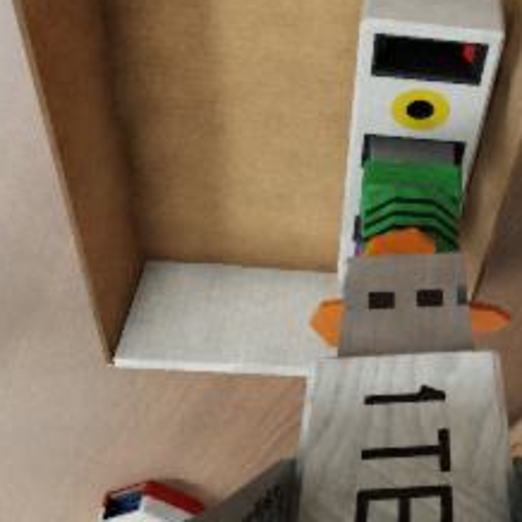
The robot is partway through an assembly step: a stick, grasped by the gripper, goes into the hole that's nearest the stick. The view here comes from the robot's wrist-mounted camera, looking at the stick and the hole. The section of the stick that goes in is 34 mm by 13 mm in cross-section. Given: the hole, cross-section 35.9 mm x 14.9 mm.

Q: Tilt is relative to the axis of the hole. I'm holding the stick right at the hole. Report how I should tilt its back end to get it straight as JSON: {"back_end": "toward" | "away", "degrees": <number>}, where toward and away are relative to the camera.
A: {"back_end": "away", "degrees": 12}
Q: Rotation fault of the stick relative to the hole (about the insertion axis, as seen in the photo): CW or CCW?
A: CCW
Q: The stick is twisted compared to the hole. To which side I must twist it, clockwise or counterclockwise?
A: Clockwise
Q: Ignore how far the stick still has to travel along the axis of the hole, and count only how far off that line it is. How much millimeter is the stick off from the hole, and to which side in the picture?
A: 6 mm to the left
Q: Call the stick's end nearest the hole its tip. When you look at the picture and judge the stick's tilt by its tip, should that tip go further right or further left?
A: The tip should go further right.
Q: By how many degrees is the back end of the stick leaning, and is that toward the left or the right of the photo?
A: 2°, toward the right.
